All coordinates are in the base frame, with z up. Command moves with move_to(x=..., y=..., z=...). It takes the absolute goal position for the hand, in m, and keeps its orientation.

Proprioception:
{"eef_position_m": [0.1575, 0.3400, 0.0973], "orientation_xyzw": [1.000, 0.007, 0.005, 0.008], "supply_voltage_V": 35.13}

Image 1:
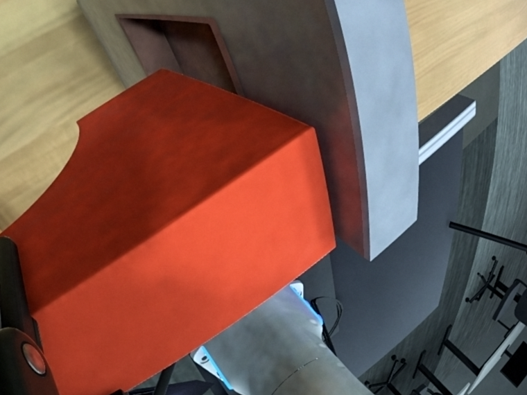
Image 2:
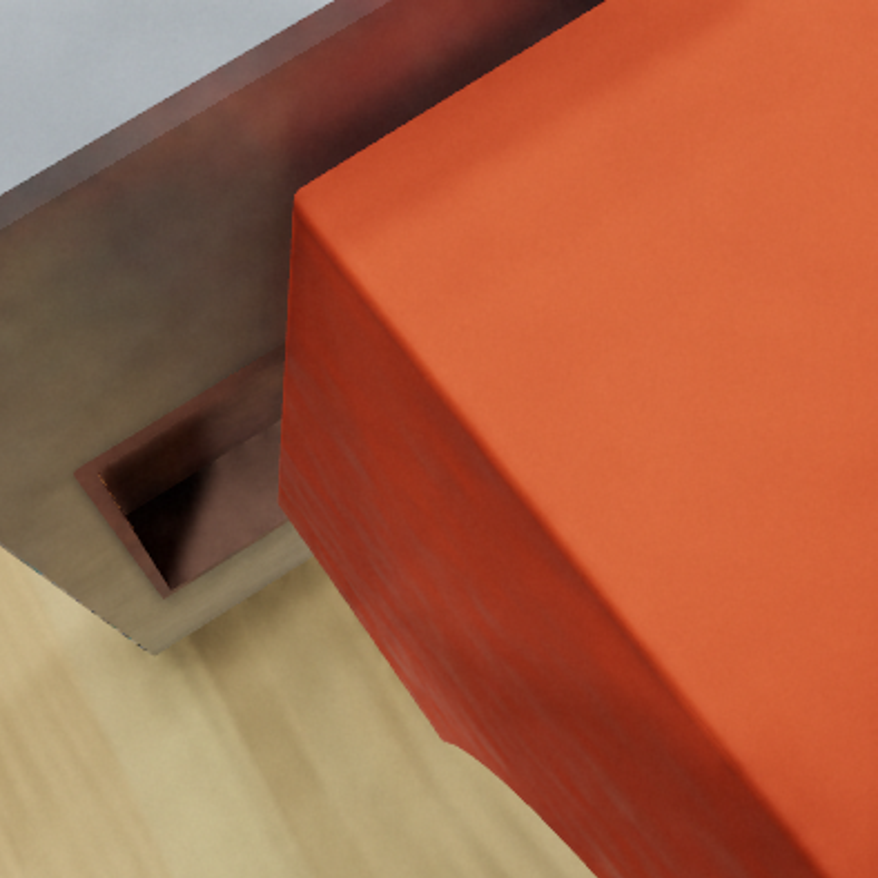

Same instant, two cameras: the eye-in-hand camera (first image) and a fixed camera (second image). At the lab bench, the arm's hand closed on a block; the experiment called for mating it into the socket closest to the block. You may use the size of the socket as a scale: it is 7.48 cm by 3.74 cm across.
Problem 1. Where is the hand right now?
[0.1575, 0.3400, 0.0973]
